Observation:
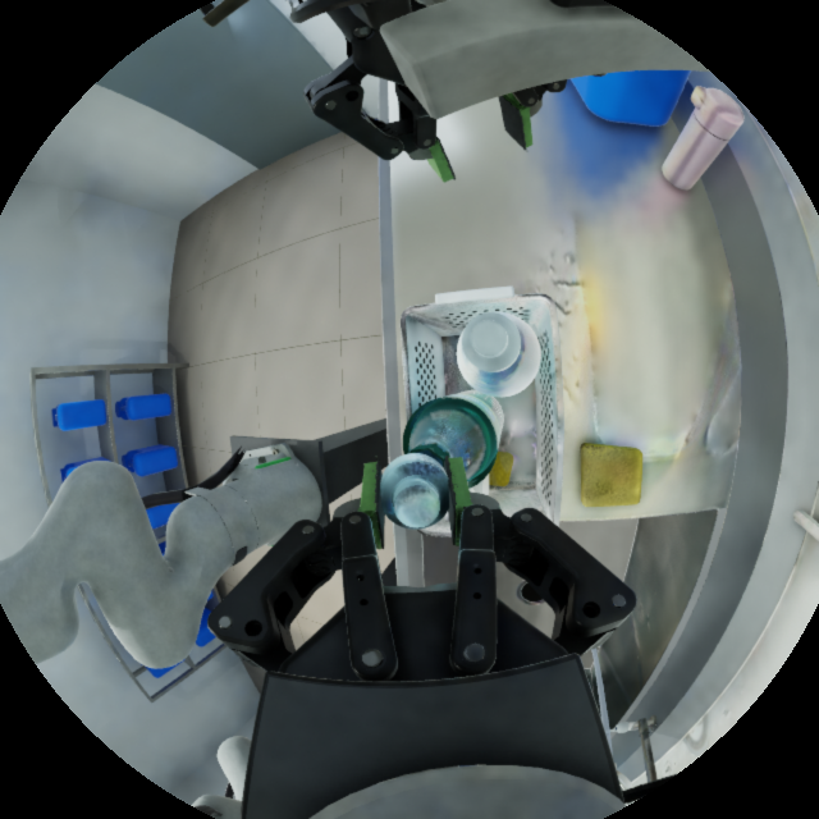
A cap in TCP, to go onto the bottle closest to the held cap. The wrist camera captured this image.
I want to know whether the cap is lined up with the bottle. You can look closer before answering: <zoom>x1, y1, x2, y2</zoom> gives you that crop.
<zoom>360, 400, 490, 530</zoom>
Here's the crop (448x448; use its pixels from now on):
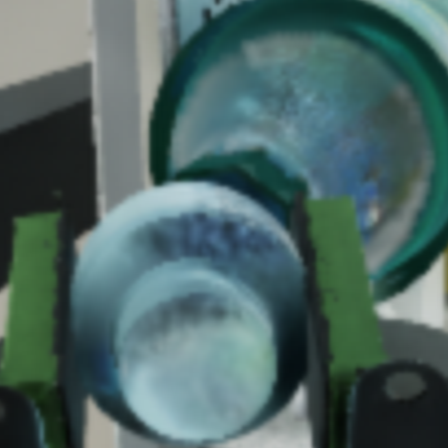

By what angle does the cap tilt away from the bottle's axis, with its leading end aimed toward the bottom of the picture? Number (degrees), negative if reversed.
5

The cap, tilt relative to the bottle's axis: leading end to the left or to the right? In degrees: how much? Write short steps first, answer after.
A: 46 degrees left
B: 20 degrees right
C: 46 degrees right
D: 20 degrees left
Leading end at [188, 295]
30 mm back along its center line: [195, 356]
If it were straight, that would be at [114, 371]
The difference has a component of 77.1 px to the right
At about 7.65 px/mm, that's 77.1 / 7.65 = 10.1 mm
Its back end leans asin(10.1 / 30) = 20° that way, so its leading end points to the left
Answer: D

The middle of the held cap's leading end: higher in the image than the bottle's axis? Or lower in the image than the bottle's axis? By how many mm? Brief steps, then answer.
Leading end at [188, 295], bottle at [220, 243]
Gap along the axis ≈ 28.8 mm
Pushed straight on, it lands at [239, 241]
Its miss has a component of 3.8 px toward the top of the picture
Scale that way ≈ 5.46 px/mm
Offset = 3.8 / 5.46 = 0.7 mm
Answer: 0.7 mm higher
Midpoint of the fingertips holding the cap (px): [188, 256]
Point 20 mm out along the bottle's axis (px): [185, 279]
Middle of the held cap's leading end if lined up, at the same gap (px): [167, 297]
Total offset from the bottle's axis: 3.5 mm
